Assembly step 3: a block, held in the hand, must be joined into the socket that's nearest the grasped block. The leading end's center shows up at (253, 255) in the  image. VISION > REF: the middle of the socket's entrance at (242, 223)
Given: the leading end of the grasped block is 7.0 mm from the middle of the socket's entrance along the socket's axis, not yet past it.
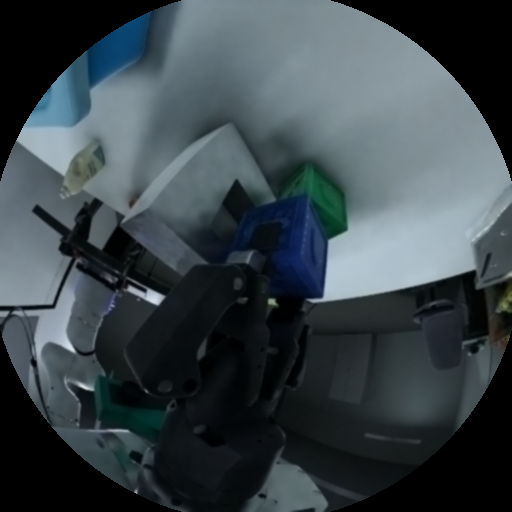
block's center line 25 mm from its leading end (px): (280, 252)
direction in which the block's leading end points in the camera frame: [-0.81, 0.09, 0.58]
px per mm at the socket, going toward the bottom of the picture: 1.2
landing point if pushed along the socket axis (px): (246, 256)
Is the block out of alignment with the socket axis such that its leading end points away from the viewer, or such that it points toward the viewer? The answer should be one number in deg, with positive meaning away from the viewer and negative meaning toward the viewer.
4
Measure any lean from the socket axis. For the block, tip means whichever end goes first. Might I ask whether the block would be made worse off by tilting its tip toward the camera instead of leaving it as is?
No
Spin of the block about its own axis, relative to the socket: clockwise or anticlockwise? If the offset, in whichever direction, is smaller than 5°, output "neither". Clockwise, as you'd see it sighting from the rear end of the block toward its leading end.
neither
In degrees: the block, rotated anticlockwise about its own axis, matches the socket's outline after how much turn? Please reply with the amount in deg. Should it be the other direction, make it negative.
0
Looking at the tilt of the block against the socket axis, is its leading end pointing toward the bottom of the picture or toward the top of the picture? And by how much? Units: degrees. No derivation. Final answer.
4° down
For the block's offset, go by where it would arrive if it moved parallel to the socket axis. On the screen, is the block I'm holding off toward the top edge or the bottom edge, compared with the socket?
bottom
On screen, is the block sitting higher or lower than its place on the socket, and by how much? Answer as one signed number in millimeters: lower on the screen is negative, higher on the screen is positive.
-27.4 mm
